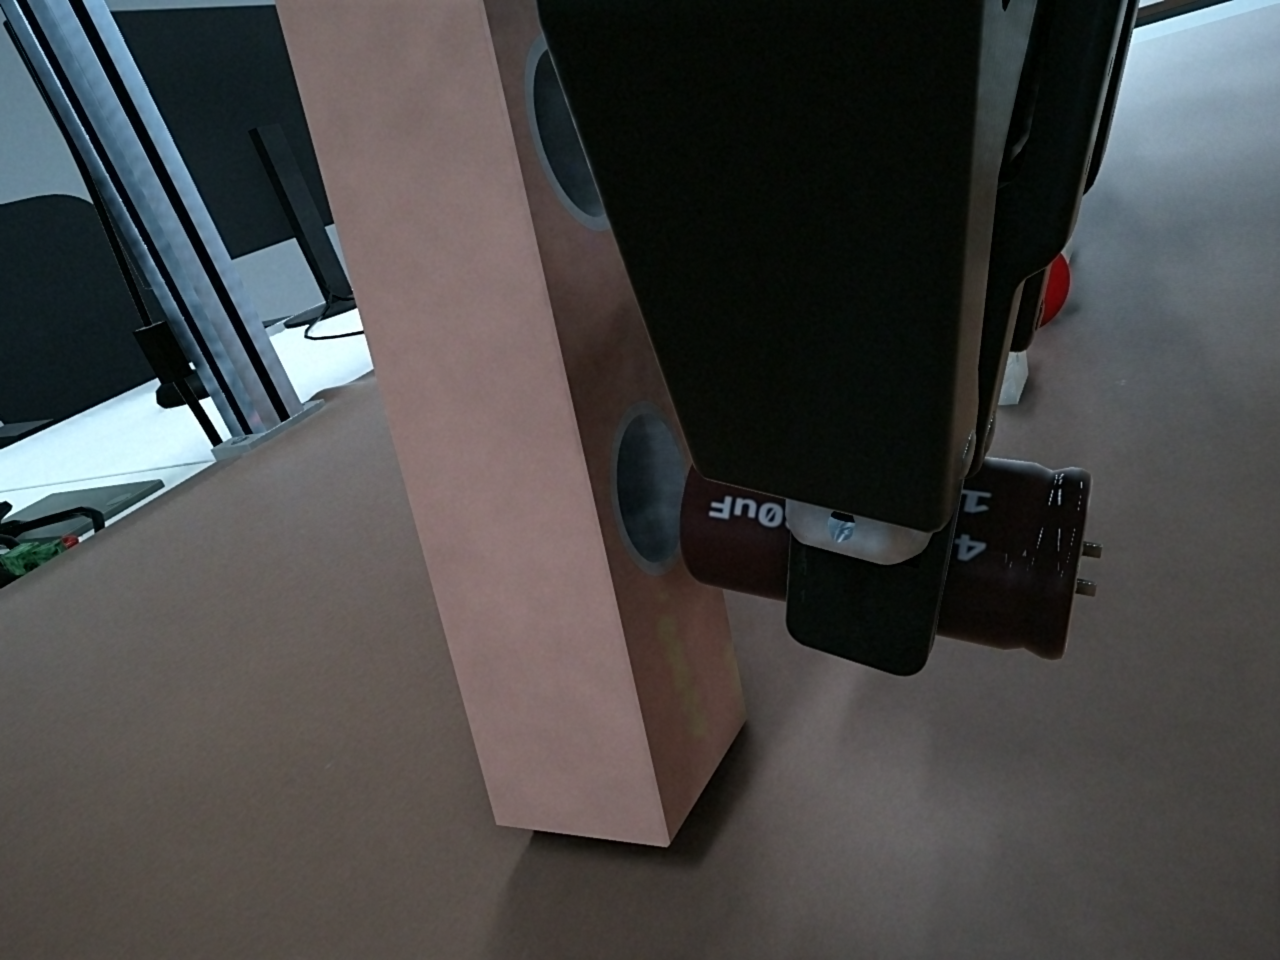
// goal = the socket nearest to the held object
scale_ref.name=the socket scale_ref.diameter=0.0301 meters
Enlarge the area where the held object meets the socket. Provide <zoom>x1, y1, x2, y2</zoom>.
<zoom>510, 100, 1280, 870</zoom>
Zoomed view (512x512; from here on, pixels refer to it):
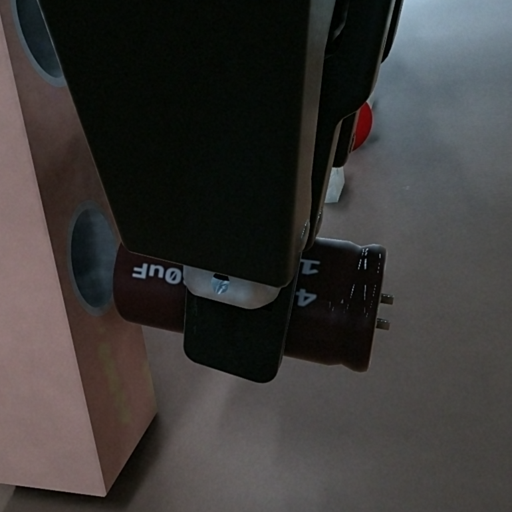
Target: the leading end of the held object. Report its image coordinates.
(134, 269)
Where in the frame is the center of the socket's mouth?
(95, 257)
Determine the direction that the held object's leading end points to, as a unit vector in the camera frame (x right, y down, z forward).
[-0.87, -0.14, 0.48]
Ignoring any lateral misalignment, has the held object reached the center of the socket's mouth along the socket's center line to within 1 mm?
No
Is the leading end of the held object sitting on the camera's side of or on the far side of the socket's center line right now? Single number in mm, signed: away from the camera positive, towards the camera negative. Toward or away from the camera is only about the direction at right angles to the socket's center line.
-9
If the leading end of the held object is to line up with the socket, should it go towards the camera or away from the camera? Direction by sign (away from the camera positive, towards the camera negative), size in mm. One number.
+9
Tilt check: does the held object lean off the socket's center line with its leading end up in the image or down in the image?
Up
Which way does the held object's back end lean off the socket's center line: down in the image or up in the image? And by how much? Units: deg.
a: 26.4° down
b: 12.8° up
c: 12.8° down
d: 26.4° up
c
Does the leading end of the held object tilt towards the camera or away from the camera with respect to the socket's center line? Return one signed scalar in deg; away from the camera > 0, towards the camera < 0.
+1.3
